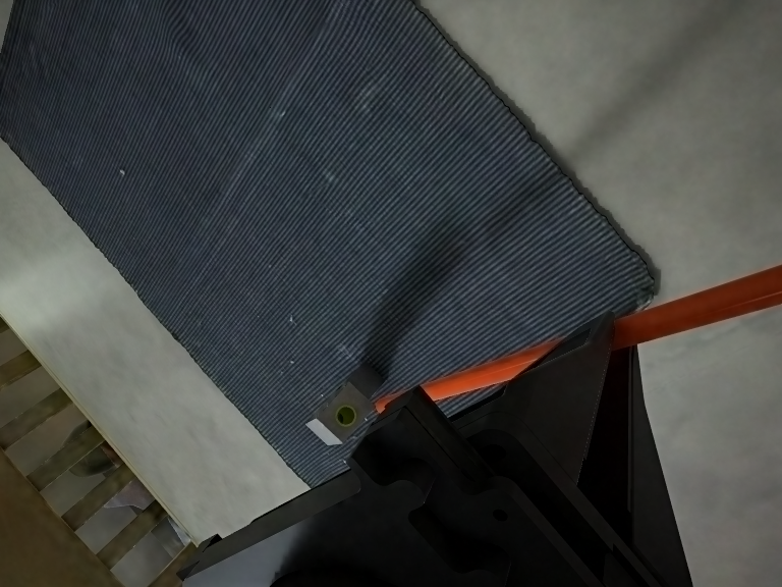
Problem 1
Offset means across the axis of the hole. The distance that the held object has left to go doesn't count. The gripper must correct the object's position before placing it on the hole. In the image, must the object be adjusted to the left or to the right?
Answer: To the left

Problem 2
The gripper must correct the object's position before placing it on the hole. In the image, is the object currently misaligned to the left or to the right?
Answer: To the right

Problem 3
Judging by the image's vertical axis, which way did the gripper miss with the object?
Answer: Up

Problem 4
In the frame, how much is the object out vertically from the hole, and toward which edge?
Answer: 4.5 mm, toward the top edge

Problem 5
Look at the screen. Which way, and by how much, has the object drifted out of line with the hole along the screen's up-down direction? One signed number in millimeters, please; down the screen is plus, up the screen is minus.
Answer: -4.5 mm

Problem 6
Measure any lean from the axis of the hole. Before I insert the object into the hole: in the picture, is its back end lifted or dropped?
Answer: Lifted

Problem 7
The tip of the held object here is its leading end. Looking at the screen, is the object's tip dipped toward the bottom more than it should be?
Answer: Yes

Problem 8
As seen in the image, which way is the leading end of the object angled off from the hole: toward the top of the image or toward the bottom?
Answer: bottom

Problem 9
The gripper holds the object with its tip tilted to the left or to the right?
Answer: The tip is tilted to the left.

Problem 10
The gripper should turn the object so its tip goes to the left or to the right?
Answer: So the tip goes to the right.
